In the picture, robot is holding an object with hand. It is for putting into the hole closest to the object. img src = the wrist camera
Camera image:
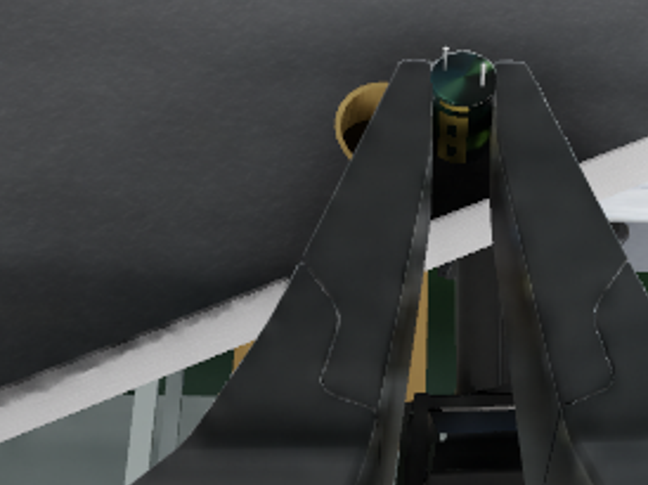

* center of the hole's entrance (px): (384, 127)
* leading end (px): (460, 138)
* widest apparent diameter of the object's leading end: 65 px
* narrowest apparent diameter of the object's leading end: 54 px
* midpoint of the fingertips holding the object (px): (455, 85)
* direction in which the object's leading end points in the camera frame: [-0.10, 0.57, 0.82]
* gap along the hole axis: 4 mm
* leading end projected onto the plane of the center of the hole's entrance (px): (455, 151)
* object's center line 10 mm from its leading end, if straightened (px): (473, 106)

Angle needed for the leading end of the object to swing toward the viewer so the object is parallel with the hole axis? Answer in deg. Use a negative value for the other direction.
-8

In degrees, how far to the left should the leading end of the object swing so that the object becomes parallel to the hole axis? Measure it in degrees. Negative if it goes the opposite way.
10

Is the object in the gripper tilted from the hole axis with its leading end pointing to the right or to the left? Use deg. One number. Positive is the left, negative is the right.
-10
